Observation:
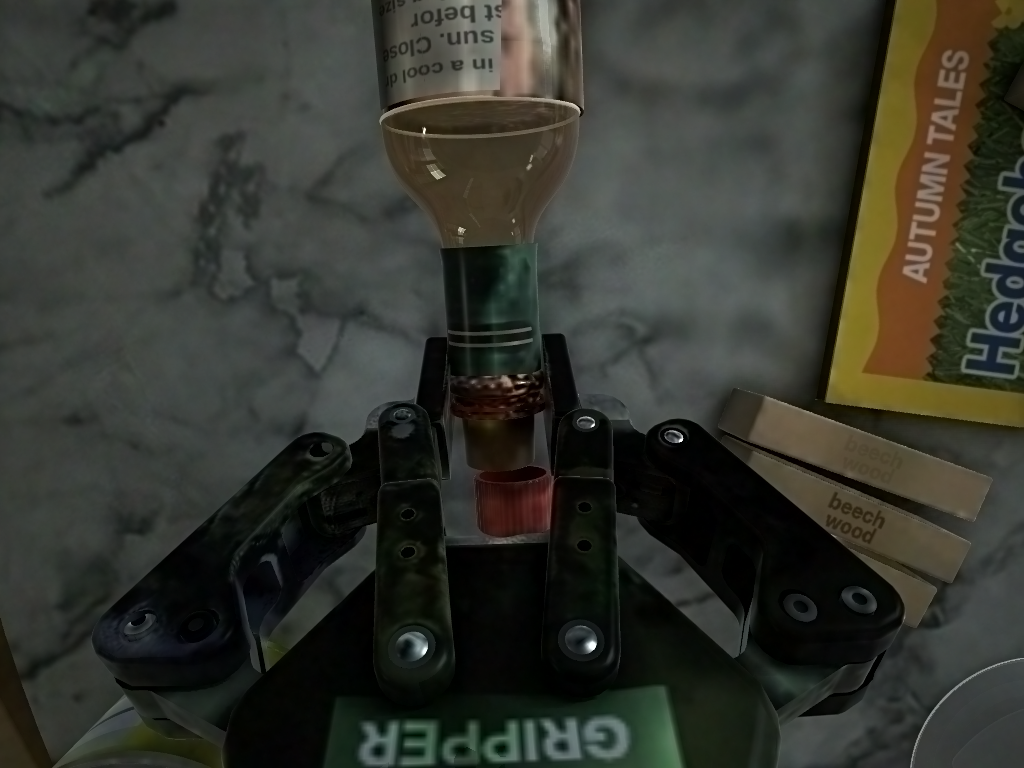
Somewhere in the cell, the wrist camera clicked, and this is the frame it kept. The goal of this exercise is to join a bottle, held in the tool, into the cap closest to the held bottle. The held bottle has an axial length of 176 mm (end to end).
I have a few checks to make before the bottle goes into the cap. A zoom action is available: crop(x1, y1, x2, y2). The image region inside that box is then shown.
crop(330, 180, 670, 520)
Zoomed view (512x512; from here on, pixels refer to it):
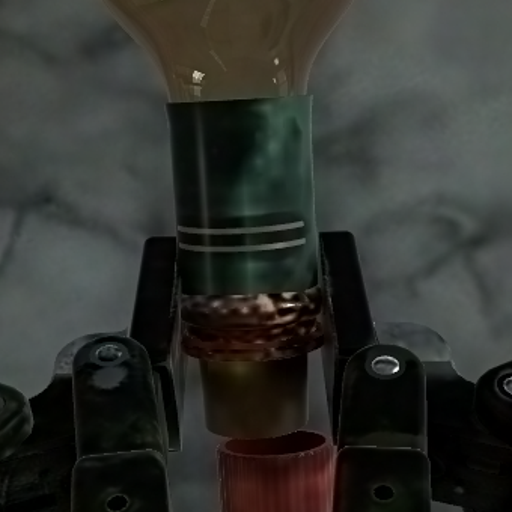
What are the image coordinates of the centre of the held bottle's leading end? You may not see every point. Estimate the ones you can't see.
(256, 422)
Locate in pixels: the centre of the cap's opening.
(275, 442)
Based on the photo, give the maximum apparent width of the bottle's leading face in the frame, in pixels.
103
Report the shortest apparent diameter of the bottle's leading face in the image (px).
33
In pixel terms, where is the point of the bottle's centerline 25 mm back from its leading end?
(249, 290)
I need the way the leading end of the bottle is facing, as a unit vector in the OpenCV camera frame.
[0.05, 0.98, 0.21]
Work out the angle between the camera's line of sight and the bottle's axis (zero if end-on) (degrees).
71
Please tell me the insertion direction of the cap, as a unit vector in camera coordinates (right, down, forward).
[0.06, 0.99, 0.11]
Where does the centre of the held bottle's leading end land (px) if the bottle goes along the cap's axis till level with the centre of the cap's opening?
(258, 459)
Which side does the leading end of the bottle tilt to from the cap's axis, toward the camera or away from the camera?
Away
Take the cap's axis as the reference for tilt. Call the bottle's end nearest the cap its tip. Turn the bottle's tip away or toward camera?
toward
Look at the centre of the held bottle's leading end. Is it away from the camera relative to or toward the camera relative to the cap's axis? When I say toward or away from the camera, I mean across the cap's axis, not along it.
Toward
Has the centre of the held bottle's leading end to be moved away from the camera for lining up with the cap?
Yes
